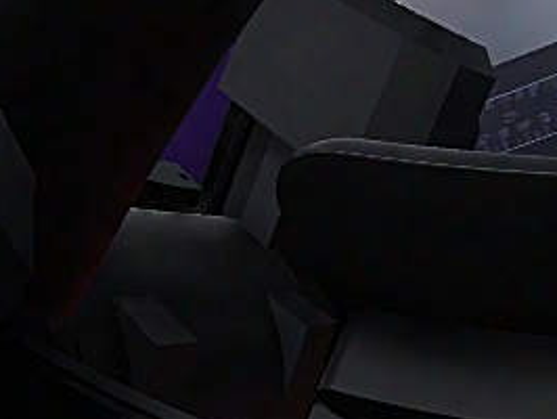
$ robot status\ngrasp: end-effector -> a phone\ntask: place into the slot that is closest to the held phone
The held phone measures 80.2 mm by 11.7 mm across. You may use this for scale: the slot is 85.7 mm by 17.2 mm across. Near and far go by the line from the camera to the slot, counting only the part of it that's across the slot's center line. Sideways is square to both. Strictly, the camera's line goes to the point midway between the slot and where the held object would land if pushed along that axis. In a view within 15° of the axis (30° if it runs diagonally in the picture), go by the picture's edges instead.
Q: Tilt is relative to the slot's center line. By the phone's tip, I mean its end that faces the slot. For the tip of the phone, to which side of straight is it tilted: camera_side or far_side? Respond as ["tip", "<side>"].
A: ["tip", "camera_side"]
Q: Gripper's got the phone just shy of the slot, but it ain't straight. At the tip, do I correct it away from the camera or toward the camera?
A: Away
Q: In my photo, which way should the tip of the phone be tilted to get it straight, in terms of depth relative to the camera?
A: Away from the camera
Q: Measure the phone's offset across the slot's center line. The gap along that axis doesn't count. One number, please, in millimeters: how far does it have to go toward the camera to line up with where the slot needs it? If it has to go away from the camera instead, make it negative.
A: -8.2 mm
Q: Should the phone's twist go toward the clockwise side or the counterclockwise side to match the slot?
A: counterclockwise
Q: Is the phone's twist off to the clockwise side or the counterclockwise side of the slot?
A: clockwise
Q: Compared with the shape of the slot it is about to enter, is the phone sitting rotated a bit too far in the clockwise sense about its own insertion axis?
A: Yes
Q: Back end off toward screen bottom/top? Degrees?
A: Toward screen top, 2°
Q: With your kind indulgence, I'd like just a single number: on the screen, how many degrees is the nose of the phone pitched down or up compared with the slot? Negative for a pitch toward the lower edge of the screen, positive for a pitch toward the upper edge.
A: -2°
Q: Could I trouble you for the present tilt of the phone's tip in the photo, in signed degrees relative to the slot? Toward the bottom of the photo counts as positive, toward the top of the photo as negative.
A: +2°
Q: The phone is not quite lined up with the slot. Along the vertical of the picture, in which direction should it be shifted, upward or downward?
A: Downward
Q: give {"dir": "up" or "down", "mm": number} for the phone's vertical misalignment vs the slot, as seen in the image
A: {"dir": "up", "mm": 1.6}
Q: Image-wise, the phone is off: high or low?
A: High
